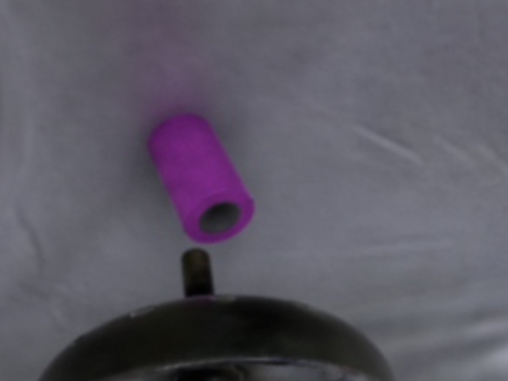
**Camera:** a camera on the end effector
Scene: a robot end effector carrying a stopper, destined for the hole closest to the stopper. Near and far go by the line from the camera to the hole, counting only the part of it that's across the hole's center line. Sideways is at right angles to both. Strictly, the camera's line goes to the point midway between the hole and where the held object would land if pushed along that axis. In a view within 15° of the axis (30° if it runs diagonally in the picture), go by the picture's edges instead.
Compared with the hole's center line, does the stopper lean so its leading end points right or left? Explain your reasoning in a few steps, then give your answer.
Leading end at (194, 255)
30 mm back along its center line: (207, 369)
If it were straight, that would be at (241, 361)
The difference has a component of 34.1 px left
At about 4.82 px/mm, that's 34.1 / 4.82 = 7.1 mm
Its tail end leans asin(7.1 / 30) = 14° that way, so its leading end points right
=> right
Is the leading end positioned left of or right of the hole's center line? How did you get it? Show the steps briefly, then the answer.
Leading end at (194, 255), hole at (219, 217)
Gap along the axis ≈ 4.1 mm
Pushed straight in, it lands at (188, 242)
Its miss has a component of 38.4 px left
Scale that way ≈ 4.38 px/mm
Offset = 38.4 / 4.38 = 8.8 mm
=> left
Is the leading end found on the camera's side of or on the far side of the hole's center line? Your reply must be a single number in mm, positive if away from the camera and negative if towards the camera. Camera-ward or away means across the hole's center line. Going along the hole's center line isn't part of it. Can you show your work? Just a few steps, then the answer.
Leading end at (194, 255), hole at (219, 217)
Gap along the axis ≈ 4.1 mm
Pushed straight in, it lands at (188, 242)
Its miss has a component of 9.1 px away from the camera
Scale that way ≈ 2.74 px/mm
Offset = 9.1 / 2.74 = 3.3 mm
=> 3.3
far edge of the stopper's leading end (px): (198, 263)
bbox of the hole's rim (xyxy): [201, 203, 238, 231]
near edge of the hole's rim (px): (214, 206)
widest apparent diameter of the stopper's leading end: 30 px
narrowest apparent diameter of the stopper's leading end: 18 px
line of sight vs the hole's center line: 51°
